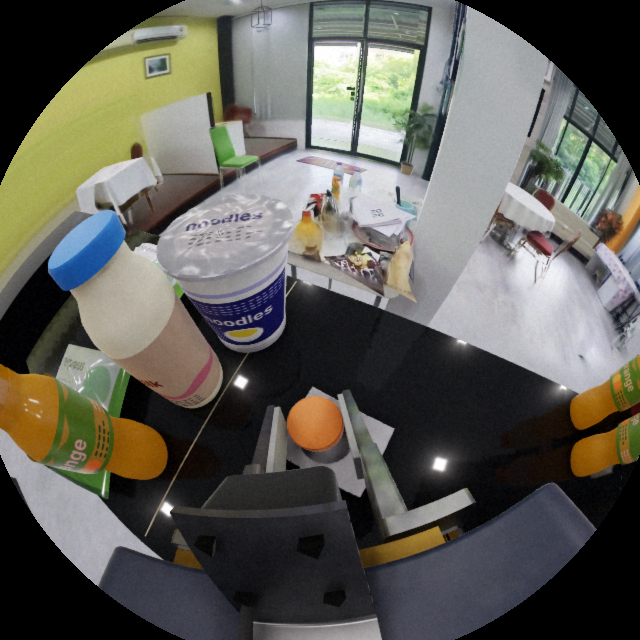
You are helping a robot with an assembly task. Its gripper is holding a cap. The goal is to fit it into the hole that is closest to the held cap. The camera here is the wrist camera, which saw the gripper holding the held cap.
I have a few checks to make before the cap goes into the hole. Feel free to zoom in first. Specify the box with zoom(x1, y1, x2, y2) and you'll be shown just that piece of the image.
zoom(230, 360, 380, 510)
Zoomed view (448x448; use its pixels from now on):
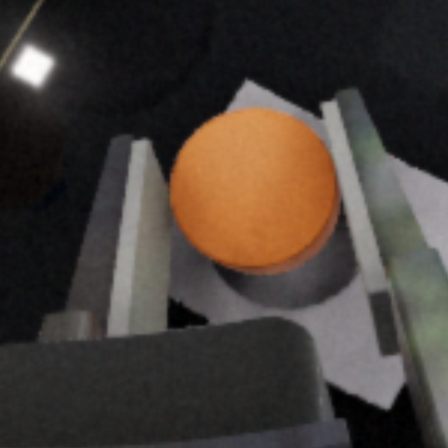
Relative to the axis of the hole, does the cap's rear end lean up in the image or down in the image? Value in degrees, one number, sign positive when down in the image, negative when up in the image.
0
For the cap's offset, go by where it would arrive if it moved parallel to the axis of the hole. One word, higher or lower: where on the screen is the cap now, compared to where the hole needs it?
higher
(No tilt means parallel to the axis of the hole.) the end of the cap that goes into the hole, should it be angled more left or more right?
left
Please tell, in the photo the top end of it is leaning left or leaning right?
left
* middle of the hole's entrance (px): (288, 228)
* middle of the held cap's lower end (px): (262, 200)
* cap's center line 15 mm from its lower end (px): (253, 188)
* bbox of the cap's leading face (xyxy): [187, 128, 340, 274]
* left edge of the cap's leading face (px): (187, 200)
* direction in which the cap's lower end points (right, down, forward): [0.11, 0.57, 0.82]
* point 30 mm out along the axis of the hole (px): (300, 209)
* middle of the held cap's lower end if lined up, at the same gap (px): (290, 225)
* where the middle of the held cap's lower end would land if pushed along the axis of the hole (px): (262, 204)
